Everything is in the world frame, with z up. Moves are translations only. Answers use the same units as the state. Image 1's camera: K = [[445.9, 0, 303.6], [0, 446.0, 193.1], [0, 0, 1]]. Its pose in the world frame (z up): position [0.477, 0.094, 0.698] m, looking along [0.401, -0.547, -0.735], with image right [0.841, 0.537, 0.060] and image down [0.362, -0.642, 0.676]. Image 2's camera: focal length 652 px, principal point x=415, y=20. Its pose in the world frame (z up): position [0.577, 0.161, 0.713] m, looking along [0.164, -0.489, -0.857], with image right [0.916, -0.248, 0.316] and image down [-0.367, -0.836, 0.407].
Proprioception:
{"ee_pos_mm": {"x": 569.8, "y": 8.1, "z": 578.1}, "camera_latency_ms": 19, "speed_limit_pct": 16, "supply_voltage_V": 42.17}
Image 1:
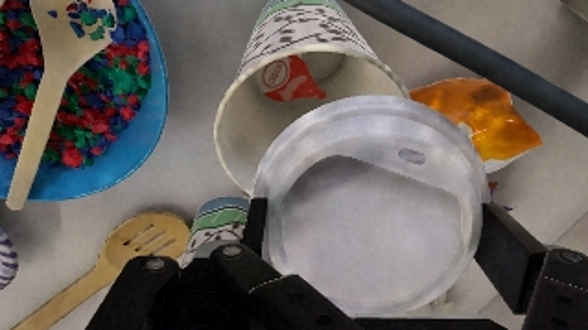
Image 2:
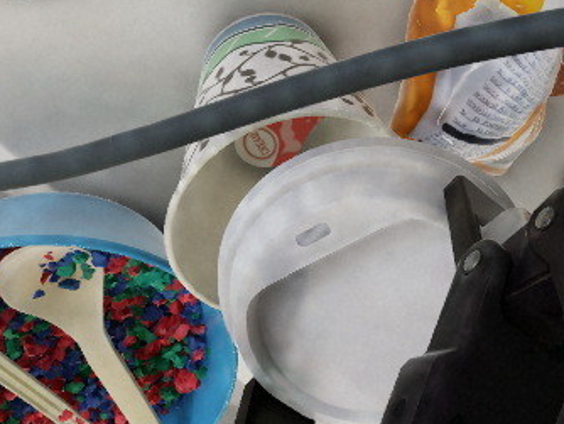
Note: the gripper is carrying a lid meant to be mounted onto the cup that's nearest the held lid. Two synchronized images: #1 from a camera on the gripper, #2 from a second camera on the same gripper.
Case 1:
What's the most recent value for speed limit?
16%
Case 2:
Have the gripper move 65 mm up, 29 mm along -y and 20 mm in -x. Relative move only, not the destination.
{"x": -20.0, "y": -29.0, "z": 65.0}
